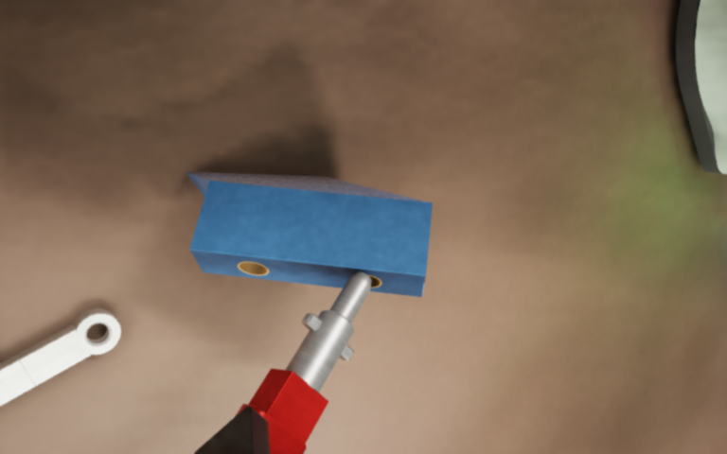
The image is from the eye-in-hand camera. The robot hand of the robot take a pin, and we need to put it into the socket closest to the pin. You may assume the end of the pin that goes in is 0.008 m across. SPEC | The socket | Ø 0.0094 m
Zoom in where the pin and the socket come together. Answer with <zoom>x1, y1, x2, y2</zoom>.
<zoom>310, 240, 440, 370</zoom>
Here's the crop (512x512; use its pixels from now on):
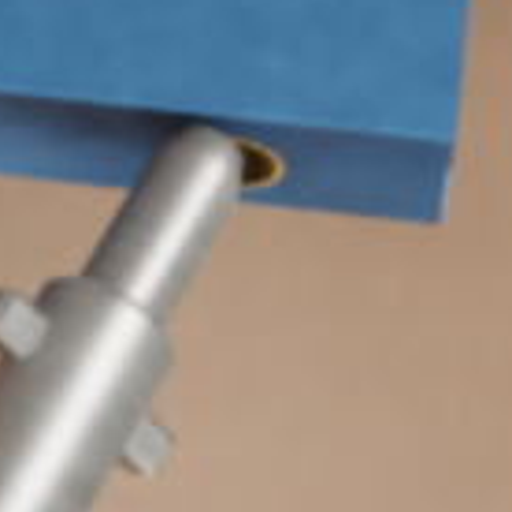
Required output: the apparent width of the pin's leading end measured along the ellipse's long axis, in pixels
78
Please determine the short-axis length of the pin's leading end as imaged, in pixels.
34
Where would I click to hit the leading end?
[214, 143]
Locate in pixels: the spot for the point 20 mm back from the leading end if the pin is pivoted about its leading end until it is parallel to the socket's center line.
[182, 374]
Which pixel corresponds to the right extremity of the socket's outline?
[276, 170]
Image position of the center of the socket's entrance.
[221, 162]
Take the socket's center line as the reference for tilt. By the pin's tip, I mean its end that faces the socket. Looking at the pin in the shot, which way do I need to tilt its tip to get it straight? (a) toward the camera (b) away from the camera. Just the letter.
a
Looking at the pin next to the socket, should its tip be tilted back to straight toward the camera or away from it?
Its tip should be tilted back toward the camera.
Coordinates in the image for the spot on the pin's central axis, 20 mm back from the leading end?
[97, 341]
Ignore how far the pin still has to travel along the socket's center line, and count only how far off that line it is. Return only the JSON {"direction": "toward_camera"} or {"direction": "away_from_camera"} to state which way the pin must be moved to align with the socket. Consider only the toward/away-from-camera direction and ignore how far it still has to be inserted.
{"direction": "away_from_camera"}
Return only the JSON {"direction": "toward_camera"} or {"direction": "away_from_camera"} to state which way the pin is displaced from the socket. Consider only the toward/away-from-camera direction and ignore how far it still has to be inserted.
{"direction": "toward_camera"}
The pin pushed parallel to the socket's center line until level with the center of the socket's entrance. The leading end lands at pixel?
[216, 132]
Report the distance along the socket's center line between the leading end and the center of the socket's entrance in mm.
1.1 mm
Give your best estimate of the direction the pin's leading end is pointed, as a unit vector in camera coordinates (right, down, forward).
[0.46, -0.74, 0.49]
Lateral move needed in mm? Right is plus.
0.7 mm
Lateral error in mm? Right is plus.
-0.7 mm
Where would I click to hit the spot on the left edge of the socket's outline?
[166, 154]
